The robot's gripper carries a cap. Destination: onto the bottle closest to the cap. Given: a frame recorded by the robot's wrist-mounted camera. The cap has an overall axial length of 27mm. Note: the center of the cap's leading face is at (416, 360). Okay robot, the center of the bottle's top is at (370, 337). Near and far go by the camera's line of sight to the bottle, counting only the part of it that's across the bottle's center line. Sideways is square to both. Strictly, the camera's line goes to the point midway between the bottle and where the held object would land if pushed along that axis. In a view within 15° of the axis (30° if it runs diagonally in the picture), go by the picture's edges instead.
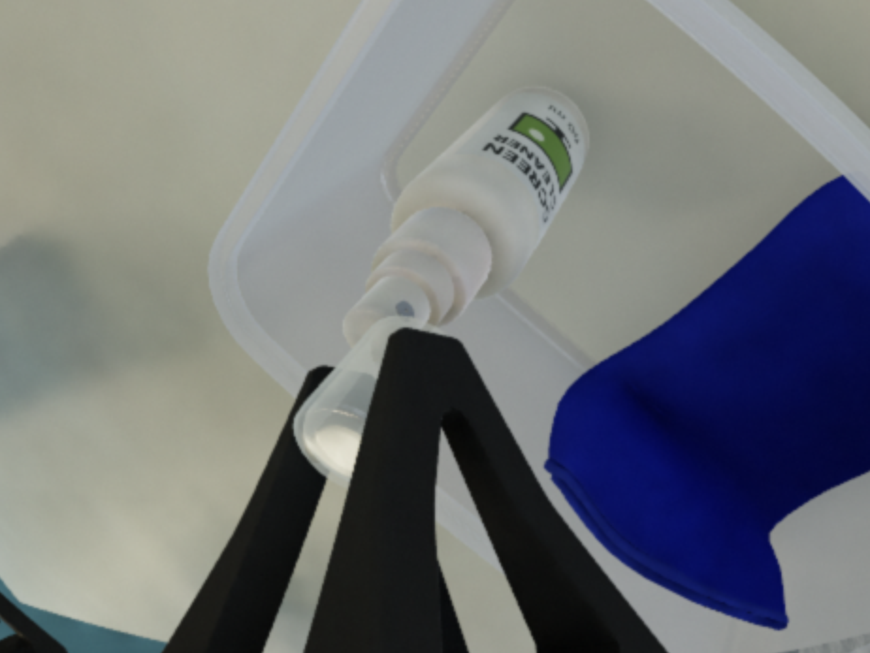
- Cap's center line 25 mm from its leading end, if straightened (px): (352, 441)
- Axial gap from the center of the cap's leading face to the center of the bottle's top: 2 mm
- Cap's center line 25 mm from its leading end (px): (350, 446)
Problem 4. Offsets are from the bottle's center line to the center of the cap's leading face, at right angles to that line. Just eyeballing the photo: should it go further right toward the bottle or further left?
It should go further left.
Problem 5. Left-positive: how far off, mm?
-10 mm
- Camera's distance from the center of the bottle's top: 14.8 cm
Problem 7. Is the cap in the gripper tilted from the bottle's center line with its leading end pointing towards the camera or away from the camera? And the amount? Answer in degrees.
Towards, 4°
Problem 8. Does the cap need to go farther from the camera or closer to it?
Farther from the camera, by 5 mm.
